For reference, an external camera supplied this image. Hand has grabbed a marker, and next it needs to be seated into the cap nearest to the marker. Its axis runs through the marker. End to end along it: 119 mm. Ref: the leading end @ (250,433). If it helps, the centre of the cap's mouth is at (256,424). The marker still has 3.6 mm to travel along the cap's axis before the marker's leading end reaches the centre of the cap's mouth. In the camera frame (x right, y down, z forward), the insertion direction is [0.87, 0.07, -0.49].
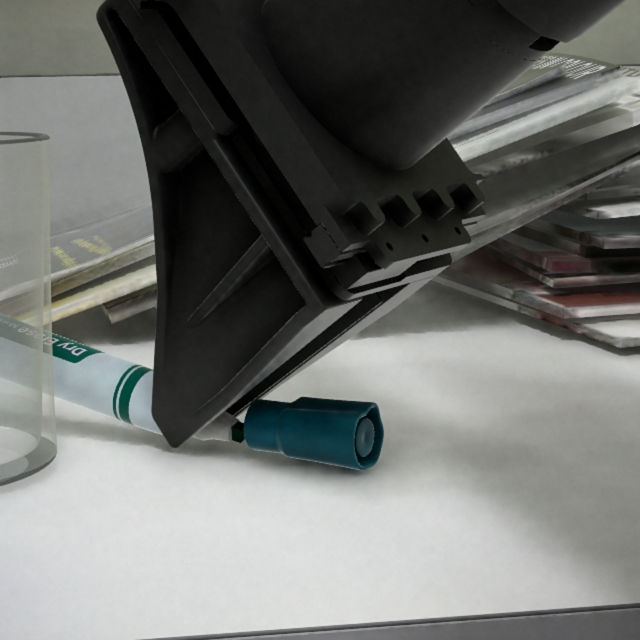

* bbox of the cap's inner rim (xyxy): [244, 402, 268, 446]
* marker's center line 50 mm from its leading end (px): (107,382)
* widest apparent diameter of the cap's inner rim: 45 px
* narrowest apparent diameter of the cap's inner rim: 23 px
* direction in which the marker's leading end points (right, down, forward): [0.85, 0.27, -0.45]
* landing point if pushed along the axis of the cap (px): (261,435)
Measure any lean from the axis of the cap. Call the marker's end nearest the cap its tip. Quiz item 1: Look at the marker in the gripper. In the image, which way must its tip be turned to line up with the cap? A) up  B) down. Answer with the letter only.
A
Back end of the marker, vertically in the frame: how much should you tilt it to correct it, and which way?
11°, down
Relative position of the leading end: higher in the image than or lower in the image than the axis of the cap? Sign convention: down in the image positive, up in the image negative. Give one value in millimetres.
3
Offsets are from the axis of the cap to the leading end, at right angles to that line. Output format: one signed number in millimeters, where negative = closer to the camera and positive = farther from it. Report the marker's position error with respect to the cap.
3
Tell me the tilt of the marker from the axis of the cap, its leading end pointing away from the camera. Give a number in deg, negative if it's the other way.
3
